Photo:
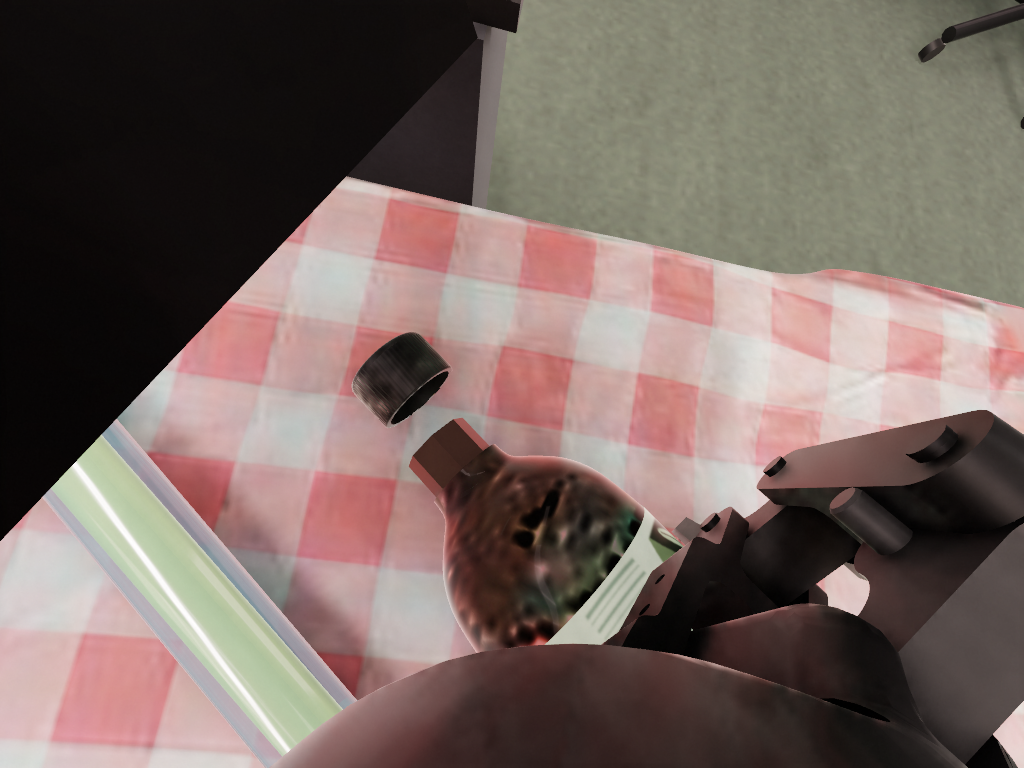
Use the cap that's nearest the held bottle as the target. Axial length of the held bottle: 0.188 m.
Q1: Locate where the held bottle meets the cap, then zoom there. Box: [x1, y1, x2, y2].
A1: [310, 350, 620, 660]
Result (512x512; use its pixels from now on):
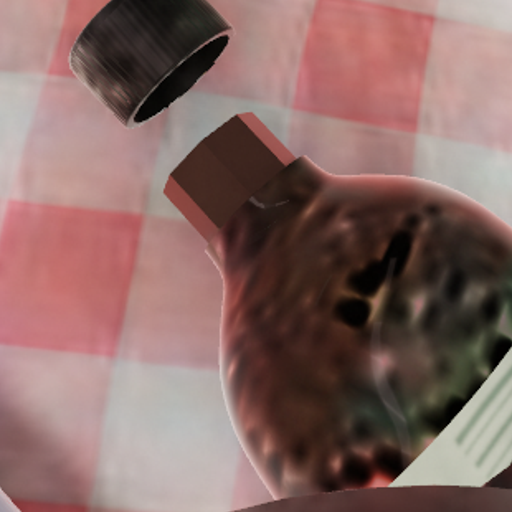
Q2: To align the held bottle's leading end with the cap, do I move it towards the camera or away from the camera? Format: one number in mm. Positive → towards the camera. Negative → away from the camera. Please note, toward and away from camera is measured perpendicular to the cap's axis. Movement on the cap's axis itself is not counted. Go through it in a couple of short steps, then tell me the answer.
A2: Leading end at (208, 151), cap at (182, 79)
Gap along the axis ≈ 13.4 mm
Pushed straight in, it lands at (162, 103)
Its miss has a component of 3.7 px away from the camera
Scale that way ≈ 0.93 px/mm
Offset = 3.7 / 0.93 = 4.0 mm
=> 4.0
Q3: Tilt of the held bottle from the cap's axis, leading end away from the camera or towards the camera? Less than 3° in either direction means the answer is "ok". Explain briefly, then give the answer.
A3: If it were straight, the held bottle would be seen about 85° from end-on
It's seen about 78° from end-on
Its rear end leans 85 - 78 = 7° towards the camera, so its leading end points away from the camera
=> Away
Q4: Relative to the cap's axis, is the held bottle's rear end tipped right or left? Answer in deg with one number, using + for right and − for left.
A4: 0
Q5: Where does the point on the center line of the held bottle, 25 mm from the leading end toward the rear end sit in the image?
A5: (294, 243)
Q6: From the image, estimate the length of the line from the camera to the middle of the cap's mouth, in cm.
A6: 14.8 cm
